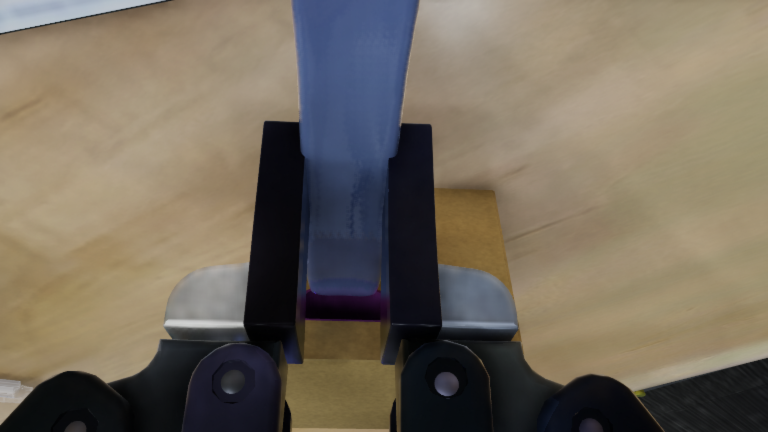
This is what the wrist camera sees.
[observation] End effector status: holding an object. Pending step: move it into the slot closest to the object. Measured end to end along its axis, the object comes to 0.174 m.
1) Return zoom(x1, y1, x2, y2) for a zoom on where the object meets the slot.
zoom(150, 70, 490, 410)
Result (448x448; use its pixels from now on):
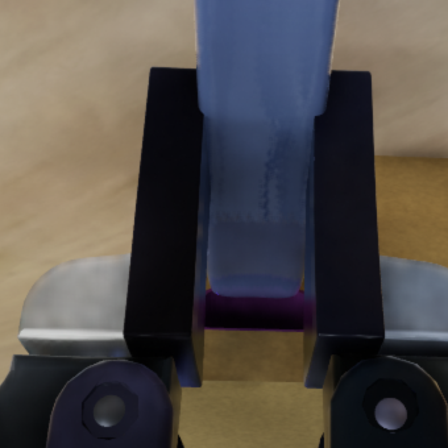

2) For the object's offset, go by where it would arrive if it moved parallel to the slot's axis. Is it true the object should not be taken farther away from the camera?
Yes

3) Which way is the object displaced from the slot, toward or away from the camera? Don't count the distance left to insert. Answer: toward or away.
away

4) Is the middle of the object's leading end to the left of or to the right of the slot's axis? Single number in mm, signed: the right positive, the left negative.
-0.4

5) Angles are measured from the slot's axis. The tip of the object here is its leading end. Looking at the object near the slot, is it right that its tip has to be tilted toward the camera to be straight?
Yes

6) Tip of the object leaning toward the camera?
No
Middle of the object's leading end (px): (255, 292)
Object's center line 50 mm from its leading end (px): (258, 174)
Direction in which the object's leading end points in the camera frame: [-0.07, 0.46, 0.88]
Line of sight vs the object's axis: 20.5°
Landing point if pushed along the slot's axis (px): (254, 299)
